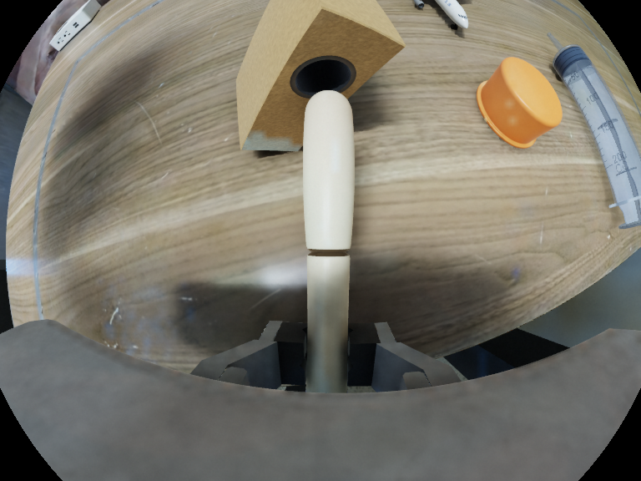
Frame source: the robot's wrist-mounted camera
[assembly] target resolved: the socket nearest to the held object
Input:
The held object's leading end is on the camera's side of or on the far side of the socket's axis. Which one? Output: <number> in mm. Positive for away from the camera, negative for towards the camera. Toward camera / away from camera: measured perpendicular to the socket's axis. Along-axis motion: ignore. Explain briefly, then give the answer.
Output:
Leading end at x=328, y=94, socket at x=323, y=79
Gap along the axis ≈ 7.6 mm
Pushed straight in, it lands at x=324, y=79
Its miss has a component of 0.5 px away from the camera
Scale that way ≈ 1.68 px/mm
Offset = 0.5 / 1.68 = 0.3 mm
So: +0.3

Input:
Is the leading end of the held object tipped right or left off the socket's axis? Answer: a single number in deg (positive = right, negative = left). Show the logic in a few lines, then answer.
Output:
Leading end at x=328, y=94
50 mm back along its center line: x=328, y=234
If it were straight, that would be at x=362, y=230
The difference has a component of 34.4 px left
At about 3.26 px/mm, that's 34.4 / 3.26 = 10.6 mm
Its tail end leans asin(10.6 / 50) = 12° that way, so its leading end points right
So: +12

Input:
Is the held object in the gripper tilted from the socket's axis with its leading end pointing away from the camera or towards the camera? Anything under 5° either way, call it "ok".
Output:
ok

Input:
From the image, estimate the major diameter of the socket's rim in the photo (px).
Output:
57 px

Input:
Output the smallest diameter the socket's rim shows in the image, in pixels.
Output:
35 px

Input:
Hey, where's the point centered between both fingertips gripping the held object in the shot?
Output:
x=328, y=337

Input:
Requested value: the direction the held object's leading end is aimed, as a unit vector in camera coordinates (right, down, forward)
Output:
[0.01, -1.00, -0.01]
